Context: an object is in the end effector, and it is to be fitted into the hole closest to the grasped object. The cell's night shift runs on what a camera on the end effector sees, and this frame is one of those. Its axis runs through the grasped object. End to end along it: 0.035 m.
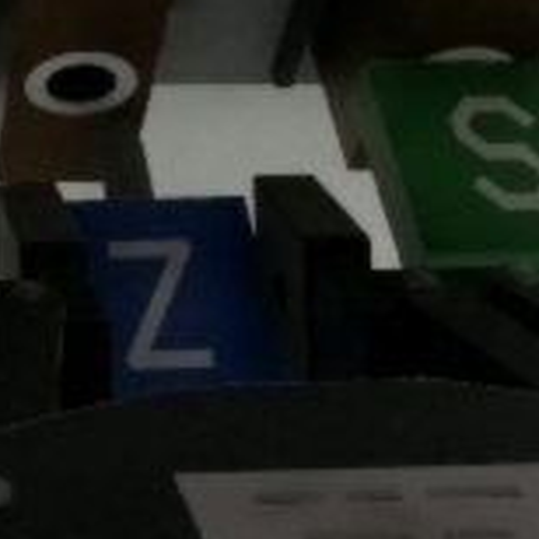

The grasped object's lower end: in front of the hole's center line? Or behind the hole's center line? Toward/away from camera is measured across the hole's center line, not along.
Behind

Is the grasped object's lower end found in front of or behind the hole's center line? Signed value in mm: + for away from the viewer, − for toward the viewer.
9.1

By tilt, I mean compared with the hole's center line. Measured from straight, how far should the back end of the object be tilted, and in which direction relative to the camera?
5°, toward the camera

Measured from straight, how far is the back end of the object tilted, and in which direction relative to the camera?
5°, away from the camera

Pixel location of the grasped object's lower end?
(115, 125)

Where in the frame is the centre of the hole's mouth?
(81, 83)

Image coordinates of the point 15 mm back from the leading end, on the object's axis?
(139, 246)

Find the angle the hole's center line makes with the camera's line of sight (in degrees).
59

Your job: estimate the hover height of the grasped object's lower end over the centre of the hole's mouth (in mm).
0.9

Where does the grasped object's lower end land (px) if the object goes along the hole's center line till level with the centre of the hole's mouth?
(114, 119)

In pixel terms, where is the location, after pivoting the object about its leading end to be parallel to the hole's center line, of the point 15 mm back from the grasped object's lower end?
(137, 242)
